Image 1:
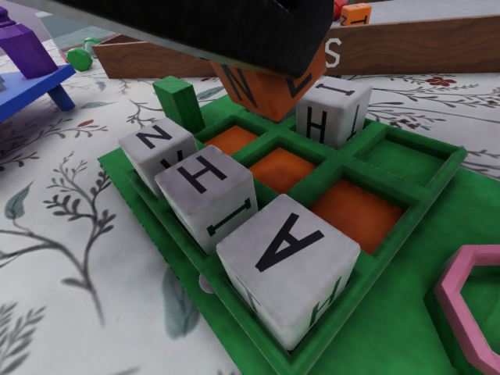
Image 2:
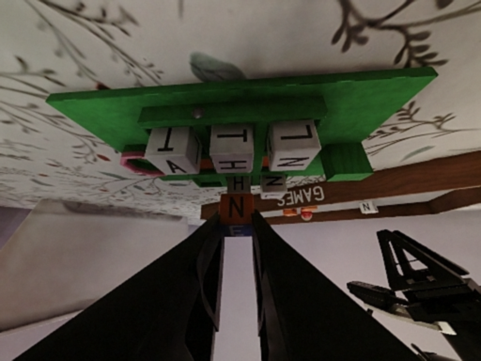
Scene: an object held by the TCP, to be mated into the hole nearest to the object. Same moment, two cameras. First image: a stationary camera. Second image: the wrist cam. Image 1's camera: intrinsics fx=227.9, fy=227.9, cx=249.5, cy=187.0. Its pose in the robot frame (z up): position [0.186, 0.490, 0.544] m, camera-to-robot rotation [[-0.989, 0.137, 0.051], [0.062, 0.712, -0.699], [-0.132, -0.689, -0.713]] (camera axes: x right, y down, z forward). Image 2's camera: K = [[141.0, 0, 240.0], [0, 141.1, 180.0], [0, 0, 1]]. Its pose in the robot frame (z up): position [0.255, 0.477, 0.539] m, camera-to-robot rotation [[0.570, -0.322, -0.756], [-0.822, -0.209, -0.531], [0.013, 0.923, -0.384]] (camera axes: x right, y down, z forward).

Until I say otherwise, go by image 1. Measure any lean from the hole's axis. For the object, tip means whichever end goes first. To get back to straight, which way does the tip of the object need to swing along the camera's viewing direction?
Toward the camera
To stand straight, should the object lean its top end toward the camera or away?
away
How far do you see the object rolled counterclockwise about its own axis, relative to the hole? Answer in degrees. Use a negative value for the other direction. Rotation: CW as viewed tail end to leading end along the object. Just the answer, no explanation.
-1.7
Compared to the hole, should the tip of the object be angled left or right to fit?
Left.
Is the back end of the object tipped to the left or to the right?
left
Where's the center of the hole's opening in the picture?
(280, 161)
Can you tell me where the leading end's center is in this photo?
(277, 88)
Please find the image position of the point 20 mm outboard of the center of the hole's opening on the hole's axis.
(277, 109)
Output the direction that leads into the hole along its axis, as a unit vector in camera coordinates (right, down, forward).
[0.13, 0.69, 0.71]
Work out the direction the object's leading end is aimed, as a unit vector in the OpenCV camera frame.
[0.38, 0.47, 0.80]
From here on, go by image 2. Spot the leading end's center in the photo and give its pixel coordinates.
(237, 201)
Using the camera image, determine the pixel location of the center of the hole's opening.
(237, 166)
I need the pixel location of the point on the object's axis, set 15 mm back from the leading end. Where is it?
(237, 222)
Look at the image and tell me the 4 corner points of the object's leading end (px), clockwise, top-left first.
(220, 192), (252, 192), (252, 208), (224, 209)
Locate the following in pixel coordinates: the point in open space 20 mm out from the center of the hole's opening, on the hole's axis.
(237, 192)
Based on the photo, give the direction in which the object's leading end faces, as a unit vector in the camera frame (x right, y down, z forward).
[0.00, -0.74, 0.67]
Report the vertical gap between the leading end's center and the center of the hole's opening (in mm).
26 mm
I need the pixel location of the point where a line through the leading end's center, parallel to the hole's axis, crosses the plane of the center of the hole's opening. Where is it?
(237, 166)
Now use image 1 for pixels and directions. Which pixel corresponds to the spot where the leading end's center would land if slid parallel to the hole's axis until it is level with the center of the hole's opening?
(280, 160)
